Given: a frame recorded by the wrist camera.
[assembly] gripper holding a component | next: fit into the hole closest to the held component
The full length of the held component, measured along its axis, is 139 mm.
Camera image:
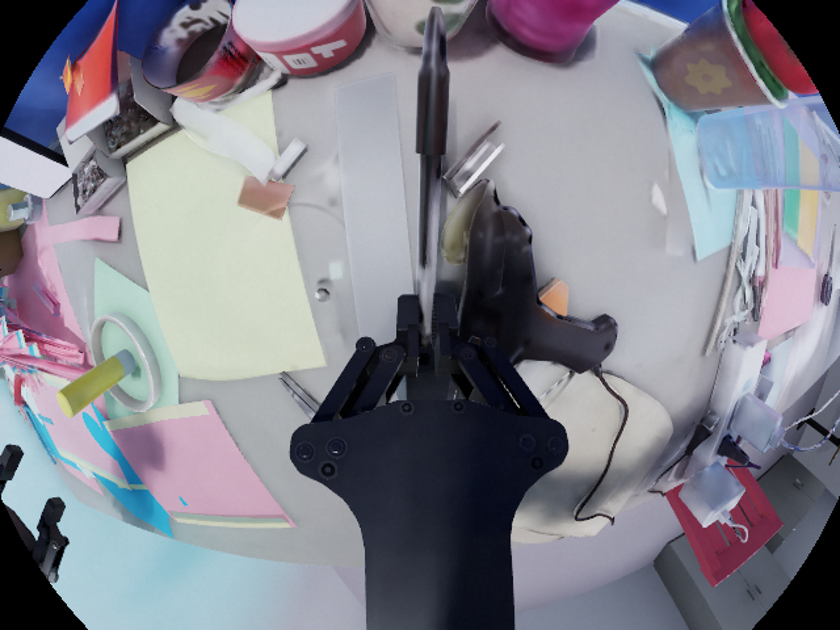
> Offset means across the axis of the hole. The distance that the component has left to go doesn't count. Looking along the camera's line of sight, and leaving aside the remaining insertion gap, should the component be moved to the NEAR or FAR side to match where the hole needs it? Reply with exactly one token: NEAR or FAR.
NEAR
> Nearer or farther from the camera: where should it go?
nearer
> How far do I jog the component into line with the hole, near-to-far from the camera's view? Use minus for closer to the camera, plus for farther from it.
-3.0 mm
